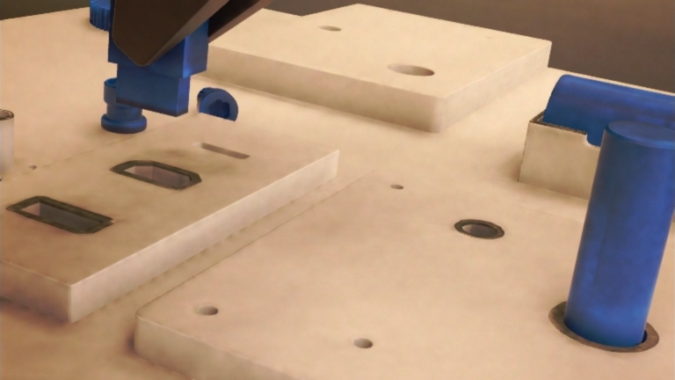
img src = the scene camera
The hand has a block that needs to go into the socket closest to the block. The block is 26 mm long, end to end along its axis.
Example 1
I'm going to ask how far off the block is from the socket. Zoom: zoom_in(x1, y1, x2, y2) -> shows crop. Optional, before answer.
zoom_in(50, 50, 240, 240)
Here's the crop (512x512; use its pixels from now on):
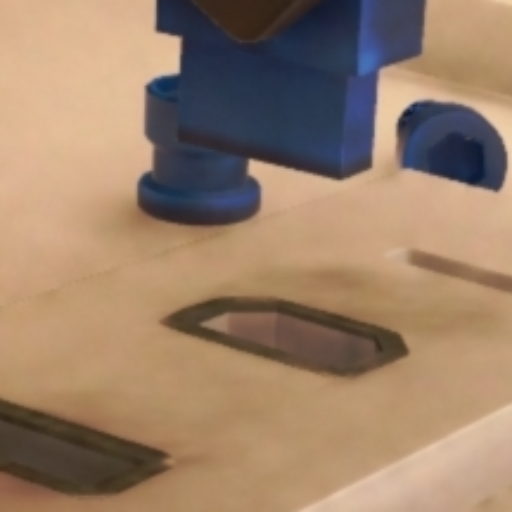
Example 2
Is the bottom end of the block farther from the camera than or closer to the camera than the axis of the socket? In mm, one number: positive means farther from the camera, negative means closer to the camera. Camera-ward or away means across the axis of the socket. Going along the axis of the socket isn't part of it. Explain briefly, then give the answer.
Leading end at [283, 151], socket at [295, 332]
Gap along the axis ≈ 18.6 mm
Pushed straight in, it lands at [274, 338]
Its miss has a component of 7.5 px closer to the camera
Scale that way ≈ 3.62 px/mm
Offset = 7.5 / 3.62 = 2.1 mm
=> -2.1
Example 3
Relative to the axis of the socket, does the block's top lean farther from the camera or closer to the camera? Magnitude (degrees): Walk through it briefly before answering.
Leading end at [283, 151]
10 mm back along its center line: [289, 46]
If it were straight, that would be at [288, 46]
The difference has a component of 0.1 px farther from the camera
At about 2.67 px/mm, that's 0.1 / 2.67 = 0.0 mm
Its top leans asin(0.0 / 10) = 0° that way
=> 0°
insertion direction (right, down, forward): [-0.11, 0.93, 0.35]
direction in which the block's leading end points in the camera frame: [-0.12, 0.93, 0.34]
